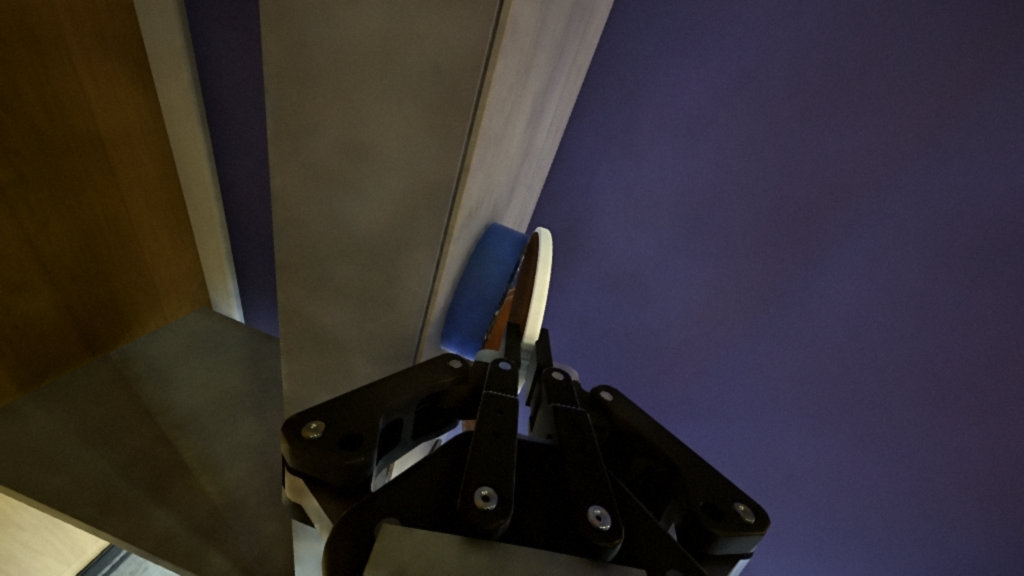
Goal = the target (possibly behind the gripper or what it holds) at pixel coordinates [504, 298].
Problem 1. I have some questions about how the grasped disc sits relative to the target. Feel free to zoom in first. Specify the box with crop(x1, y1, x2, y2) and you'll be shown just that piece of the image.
crop(360, 160, 640, 440)
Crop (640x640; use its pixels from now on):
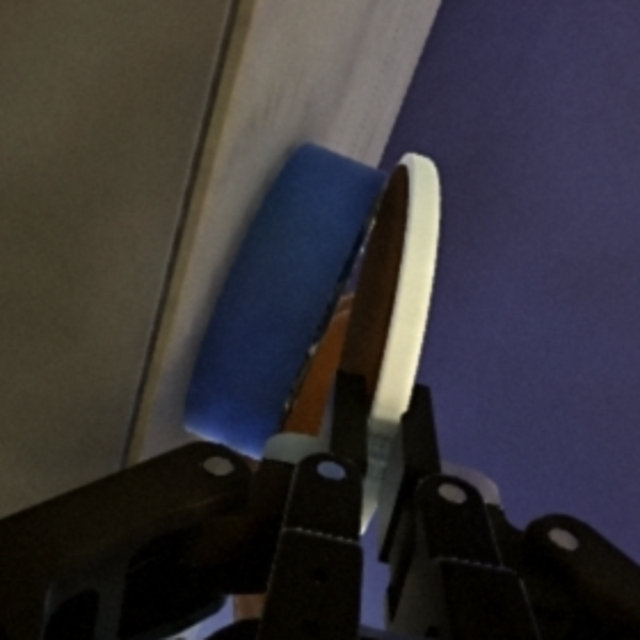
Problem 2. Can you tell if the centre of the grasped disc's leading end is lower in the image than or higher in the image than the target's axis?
lower
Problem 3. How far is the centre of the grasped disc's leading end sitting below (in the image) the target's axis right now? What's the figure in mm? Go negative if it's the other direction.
+4
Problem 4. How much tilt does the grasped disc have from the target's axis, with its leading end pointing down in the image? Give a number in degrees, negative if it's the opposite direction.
+10.5
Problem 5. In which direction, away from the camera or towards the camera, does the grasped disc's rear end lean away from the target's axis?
away
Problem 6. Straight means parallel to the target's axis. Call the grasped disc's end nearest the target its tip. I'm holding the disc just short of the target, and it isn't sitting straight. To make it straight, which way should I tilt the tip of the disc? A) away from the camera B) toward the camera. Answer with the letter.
A
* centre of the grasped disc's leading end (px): (358, 341)
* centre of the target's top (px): (330, 316)
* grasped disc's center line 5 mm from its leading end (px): (376, 345)
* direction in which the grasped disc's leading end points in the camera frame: [-0.97, -0.22, -0.07]
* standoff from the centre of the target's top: 10 mm
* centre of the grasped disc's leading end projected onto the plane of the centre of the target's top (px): (322, 327)
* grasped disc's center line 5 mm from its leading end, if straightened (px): (375, 349)
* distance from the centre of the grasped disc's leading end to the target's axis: 26 mm
